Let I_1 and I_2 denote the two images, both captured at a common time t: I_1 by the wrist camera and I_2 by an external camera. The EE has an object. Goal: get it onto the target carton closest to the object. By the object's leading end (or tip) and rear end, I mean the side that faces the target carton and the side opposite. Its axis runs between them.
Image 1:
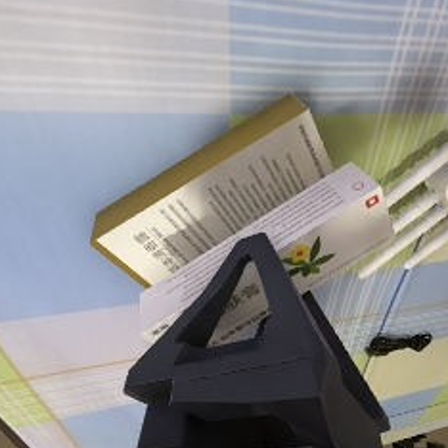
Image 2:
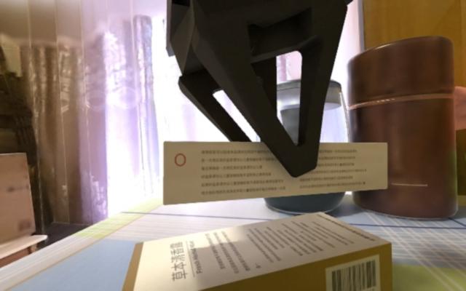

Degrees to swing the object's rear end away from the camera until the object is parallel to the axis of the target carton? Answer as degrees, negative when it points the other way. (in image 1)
1

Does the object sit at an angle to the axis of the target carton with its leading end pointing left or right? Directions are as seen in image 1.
Left

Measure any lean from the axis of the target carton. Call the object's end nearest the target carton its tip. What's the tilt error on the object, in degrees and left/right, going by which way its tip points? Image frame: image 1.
3° left

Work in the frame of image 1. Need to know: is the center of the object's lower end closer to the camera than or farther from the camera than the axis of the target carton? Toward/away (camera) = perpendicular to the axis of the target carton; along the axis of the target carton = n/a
Farther

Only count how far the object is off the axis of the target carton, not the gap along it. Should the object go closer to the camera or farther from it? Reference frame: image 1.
Closer

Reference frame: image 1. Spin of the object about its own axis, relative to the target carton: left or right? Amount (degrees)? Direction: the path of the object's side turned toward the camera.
0°

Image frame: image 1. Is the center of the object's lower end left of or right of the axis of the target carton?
Right

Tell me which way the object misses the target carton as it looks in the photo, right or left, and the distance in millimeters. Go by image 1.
Right, 13 millimeters
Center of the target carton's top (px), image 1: (223, 216)
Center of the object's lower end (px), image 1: (258, 250)
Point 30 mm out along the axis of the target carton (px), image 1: (232, 247)
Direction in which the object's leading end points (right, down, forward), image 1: [-0.30, -0.57, 0.77]
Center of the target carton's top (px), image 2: (256, 242)
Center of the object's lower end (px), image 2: (277, 189)
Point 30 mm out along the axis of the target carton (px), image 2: (254, 193)
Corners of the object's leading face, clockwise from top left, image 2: (163, 189), (341, 179), (388, 188), (163, 205)
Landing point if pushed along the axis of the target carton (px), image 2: (279, 245)
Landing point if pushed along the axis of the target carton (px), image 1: (245, 216)

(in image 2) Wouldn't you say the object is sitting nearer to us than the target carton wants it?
Yes
